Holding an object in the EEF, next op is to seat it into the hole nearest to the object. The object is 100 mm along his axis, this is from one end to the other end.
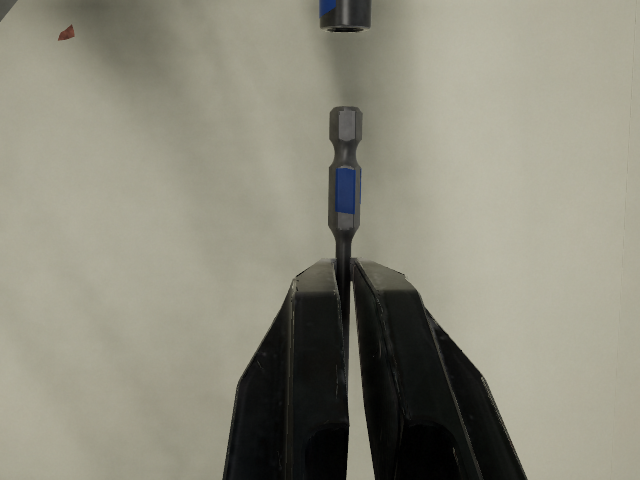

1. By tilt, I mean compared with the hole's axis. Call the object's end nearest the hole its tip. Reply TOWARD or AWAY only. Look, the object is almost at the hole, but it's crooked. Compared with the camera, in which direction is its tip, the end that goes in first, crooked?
AWAY
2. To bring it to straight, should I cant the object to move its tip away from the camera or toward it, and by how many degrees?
Tip toward the camera, 9°
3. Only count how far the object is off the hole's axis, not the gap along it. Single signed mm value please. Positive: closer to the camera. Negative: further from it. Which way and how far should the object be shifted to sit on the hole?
2.8
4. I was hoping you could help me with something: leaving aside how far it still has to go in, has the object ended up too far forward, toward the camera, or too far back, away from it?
back
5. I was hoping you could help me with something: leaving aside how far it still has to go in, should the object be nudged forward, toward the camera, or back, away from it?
forward
